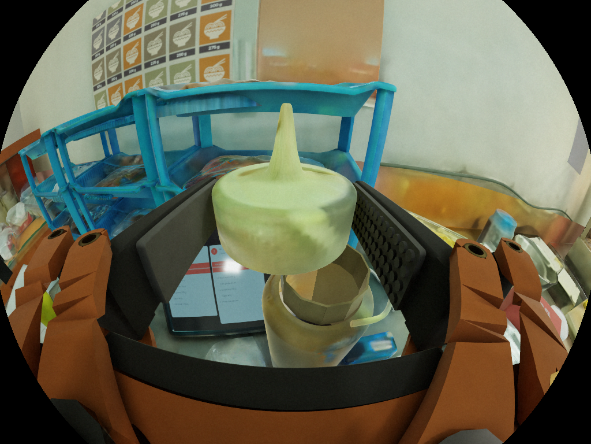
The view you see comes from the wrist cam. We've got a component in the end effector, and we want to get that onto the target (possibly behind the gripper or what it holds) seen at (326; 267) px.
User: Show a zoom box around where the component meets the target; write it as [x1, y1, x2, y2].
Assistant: [120, 70, 440, 390]
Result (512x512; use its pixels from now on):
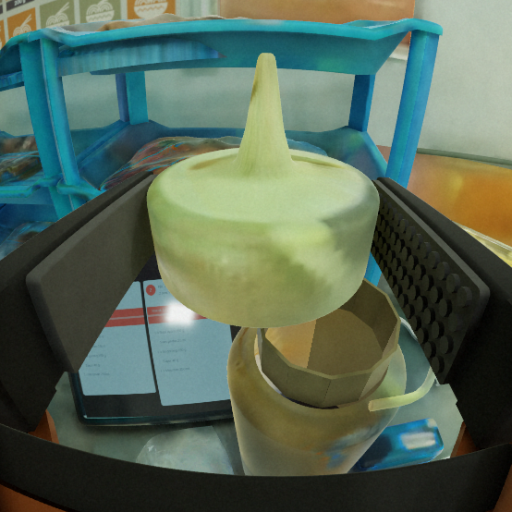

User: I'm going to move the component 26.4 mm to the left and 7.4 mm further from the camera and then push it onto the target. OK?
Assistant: Not yet. That move goes the wrong way. Tilt the component's back end 4.6° nearer to the camera, pivoting on its bottom. Shift the component 26.4 mm to the right and 7.4 mm further from the camera. Then guide it straight on.

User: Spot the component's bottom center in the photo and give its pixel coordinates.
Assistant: (262, 254)

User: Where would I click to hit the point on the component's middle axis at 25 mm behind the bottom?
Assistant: (263, 179)

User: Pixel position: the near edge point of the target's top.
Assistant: (328, 378)

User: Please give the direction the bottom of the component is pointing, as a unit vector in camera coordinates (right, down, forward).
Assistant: [-0.04, 0.85, 0.53]

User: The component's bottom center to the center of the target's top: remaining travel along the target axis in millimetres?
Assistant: 32.9 mm

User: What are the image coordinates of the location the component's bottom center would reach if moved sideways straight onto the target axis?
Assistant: (345, 249)

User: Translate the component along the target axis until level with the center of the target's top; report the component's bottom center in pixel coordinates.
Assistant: (261, 321)
